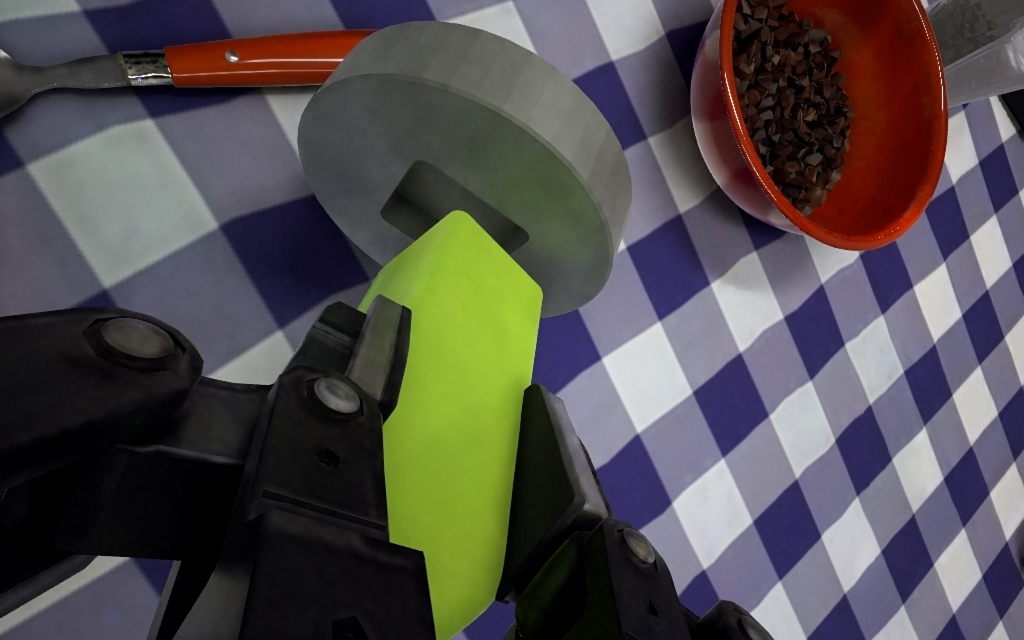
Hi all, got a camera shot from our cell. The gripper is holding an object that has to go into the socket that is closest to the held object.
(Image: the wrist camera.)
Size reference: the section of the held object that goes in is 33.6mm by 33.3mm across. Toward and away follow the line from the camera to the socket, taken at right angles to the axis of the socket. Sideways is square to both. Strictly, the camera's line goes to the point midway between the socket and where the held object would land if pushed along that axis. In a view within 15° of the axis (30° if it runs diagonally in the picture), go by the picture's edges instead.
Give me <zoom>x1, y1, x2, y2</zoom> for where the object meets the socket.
<zoom>260, 140, 720, 600</zoom>
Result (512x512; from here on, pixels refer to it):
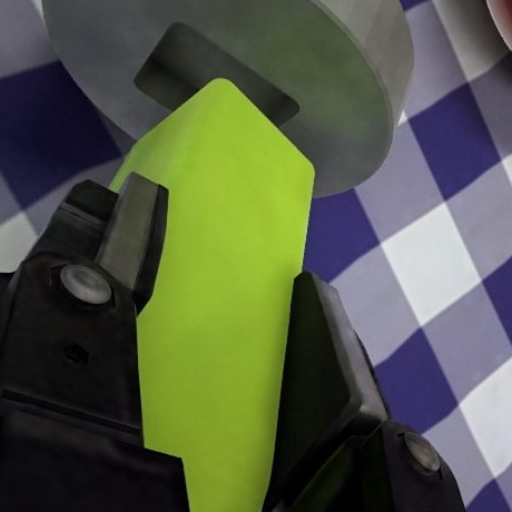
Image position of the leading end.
[225, 155]
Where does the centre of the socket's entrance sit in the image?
[212, 95]
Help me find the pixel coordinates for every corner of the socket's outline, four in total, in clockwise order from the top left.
[175, 15], [305, 107], [240, 155], [130, 84]
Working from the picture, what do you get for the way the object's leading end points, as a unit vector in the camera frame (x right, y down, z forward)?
[0.13, -0.62, 0.77]
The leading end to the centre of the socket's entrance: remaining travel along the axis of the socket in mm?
12.6 mm
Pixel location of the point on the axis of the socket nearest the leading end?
[191, 134]
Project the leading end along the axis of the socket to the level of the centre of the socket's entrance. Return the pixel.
[244, 116]
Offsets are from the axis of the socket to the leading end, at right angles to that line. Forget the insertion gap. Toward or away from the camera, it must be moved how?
Toward the camera
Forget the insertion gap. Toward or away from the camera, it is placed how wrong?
Too far away from the camera
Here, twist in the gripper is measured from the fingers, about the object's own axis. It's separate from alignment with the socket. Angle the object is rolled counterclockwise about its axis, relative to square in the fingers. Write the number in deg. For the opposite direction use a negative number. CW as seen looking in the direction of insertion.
-13
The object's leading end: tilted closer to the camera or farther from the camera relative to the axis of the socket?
Farther
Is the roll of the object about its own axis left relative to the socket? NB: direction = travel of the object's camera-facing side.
No
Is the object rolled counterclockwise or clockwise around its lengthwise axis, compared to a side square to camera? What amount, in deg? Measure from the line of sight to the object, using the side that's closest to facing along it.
Clockwise, 29°
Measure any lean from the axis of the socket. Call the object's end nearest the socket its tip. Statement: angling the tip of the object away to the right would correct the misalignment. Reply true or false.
true
